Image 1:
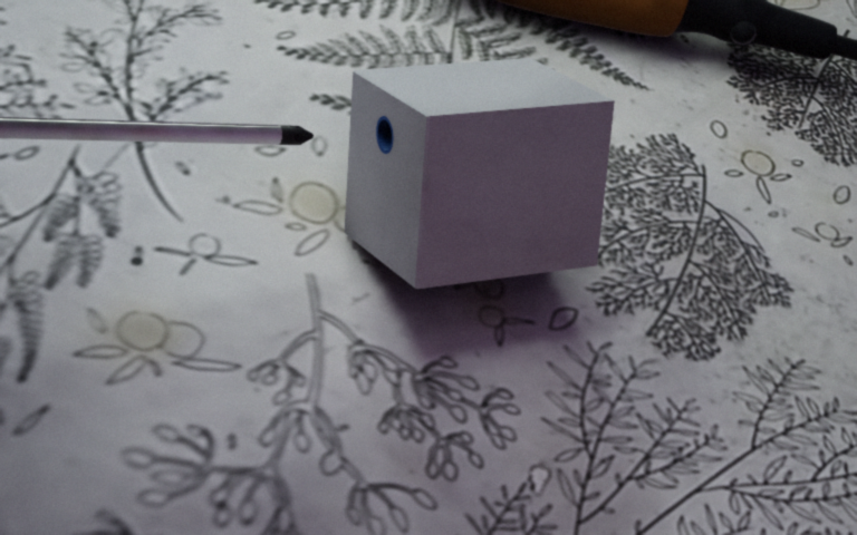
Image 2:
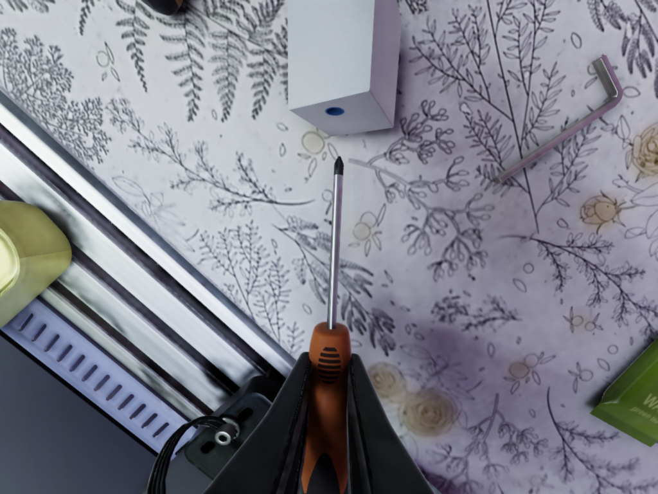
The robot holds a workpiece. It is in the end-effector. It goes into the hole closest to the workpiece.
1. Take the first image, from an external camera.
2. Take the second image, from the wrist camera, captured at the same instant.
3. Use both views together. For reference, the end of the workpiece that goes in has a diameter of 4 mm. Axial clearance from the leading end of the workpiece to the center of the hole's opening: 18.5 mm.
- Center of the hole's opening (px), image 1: (384, 135)
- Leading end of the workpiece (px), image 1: (312, 135)
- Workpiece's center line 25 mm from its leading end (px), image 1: (198, 132)
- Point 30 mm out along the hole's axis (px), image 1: (250, 146)
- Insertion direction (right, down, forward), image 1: [0.88, -0.11, 0.45]
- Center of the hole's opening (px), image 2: (334, 111)
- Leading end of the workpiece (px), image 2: (339, 156)
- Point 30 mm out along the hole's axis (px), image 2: (332, 186)
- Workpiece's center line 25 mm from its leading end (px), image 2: (336, 217)
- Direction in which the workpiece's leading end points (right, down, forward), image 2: [0.05, -1.00, -0.06]
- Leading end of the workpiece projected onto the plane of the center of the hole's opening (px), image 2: (341, 106)
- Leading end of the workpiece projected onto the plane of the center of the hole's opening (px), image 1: (394, 128)
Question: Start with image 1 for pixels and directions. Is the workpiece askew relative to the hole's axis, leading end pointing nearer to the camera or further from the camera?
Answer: Further
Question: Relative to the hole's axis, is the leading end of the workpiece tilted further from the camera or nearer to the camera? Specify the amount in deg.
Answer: 5° further
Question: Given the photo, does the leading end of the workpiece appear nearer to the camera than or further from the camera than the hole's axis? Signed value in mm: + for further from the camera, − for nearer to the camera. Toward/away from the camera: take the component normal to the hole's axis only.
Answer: -4.8
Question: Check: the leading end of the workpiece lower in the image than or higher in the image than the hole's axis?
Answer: Higher
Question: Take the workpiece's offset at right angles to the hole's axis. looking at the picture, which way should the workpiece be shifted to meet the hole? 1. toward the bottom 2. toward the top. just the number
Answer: 1
